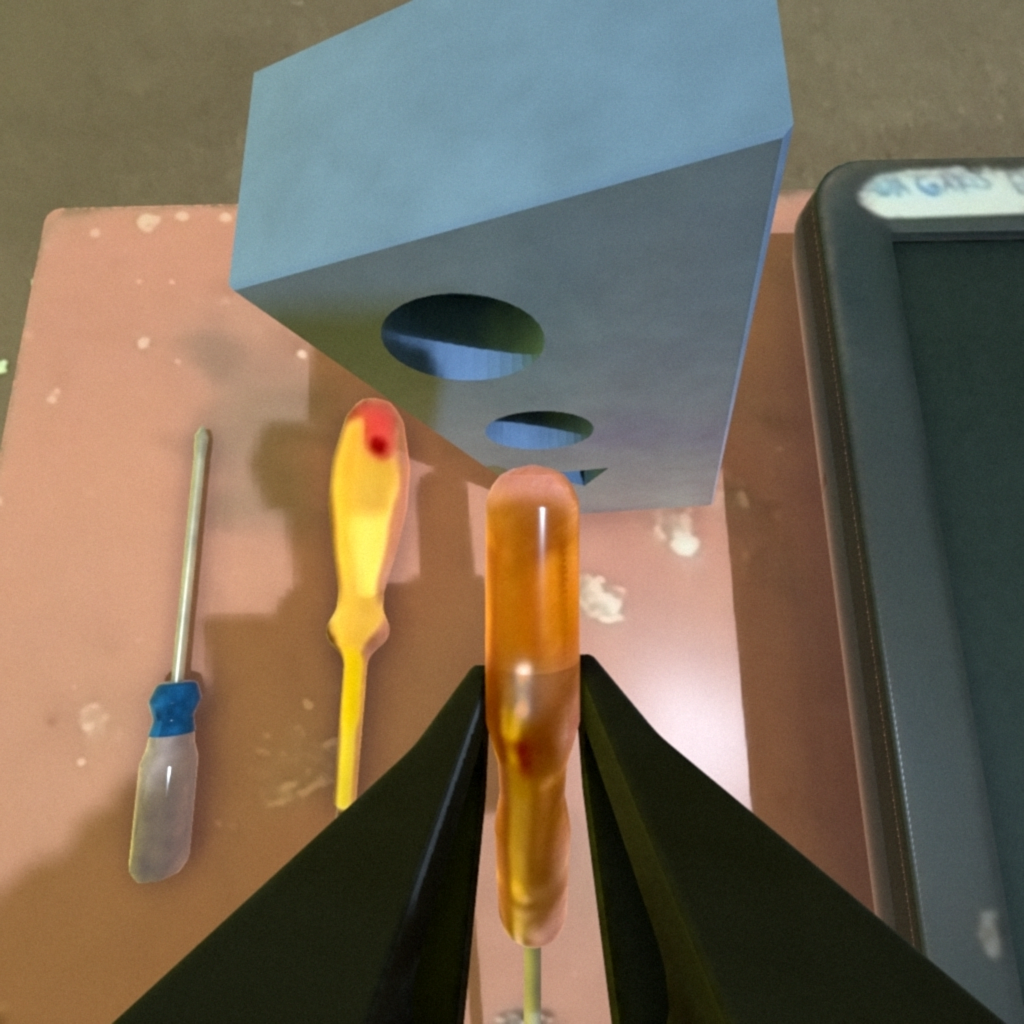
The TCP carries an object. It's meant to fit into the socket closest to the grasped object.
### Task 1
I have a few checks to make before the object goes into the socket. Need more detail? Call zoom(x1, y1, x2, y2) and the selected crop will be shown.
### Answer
zoom(250, 290, 780, 820)
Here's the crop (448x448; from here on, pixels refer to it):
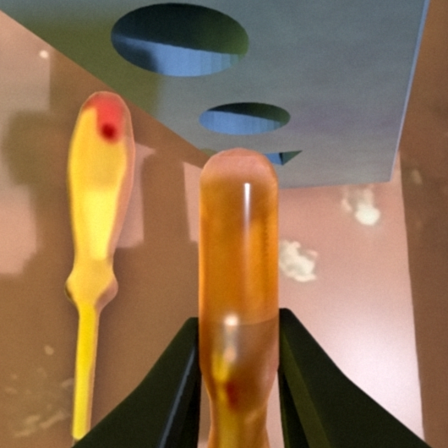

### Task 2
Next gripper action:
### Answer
Swing the object's tail end 16° towards the camera, pivoting on its leading end. Shift the object 1 mm right and 2 mm away from the camera. Then guide it straight in.

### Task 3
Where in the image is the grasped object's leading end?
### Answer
(238, 147)

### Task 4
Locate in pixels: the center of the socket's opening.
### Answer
(244, 120)

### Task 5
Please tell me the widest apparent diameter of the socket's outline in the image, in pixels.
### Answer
92 px

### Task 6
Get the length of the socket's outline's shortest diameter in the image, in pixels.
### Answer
32 px

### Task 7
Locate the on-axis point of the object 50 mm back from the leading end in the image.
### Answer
(238, 351)

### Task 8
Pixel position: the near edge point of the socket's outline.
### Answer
(244, 102)

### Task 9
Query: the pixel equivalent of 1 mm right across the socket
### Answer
4.1

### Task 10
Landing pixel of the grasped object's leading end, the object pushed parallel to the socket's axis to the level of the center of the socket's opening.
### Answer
(238, 116)
